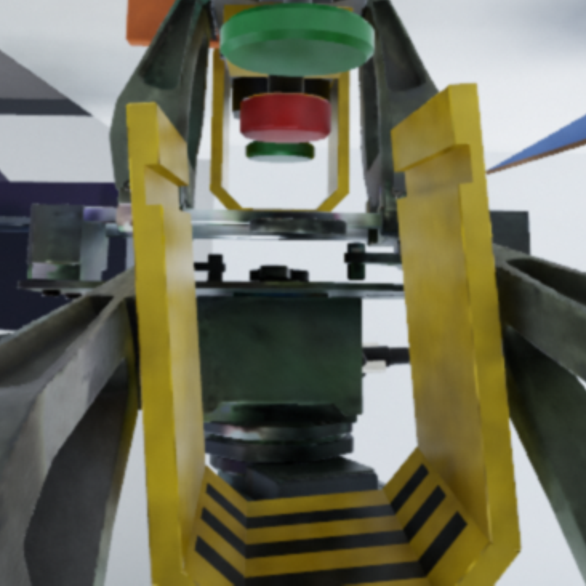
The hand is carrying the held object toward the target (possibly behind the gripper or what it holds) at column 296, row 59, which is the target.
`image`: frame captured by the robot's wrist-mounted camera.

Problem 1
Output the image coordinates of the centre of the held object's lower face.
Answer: (295, 118)
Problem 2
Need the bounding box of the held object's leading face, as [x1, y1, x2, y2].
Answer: [125, 82, 477, 143]
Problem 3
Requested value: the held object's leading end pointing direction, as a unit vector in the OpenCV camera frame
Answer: [-0.07, -0.99, 0.08]
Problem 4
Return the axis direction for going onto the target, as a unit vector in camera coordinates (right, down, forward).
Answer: [0.01, -1.00, 0.10]
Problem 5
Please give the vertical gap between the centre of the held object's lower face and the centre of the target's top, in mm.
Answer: 13
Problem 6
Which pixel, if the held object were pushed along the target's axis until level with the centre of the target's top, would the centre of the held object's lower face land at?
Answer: (296, 55)
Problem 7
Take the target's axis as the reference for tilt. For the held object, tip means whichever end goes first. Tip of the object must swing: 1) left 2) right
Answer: 2
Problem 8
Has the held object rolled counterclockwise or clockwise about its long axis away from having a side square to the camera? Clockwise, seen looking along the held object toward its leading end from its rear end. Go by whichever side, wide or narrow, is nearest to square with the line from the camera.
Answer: clockwise
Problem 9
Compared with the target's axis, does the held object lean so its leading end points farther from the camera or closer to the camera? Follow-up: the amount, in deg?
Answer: 0.8° closer
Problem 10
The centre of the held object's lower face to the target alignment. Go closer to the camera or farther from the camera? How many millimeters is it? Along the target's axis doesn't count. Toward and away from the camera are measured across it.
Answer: 3 mm farther
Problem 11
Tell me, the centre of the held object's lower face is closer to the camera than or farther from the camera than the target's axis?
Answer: closer
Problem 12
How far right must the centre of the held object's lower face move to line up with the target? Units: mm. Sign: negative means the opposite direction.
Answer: 0
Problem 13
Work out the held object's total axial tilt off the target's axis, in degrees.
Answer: 4.9
